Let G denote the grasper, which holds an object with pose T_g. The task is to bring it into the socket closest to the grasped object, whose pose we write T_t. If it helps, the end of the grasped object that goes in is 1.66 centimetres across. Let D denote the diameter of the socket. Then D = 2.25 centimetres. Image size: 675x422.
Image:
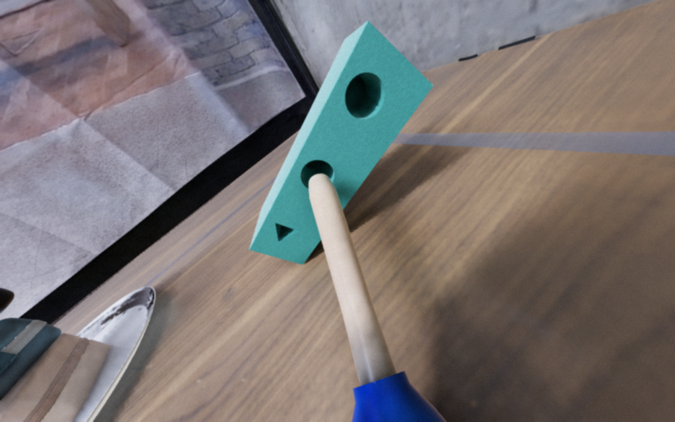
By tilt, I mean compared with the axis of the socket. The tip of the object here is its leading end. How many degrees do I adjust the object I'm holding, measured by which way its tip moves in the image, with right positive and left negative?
5°
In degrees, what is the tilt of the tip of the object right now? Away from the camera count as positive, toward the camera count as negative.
-13°
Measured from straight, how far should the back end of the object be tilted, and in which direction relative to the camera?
13°, toward the camera
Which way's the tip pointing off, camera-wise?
Toward the camera.
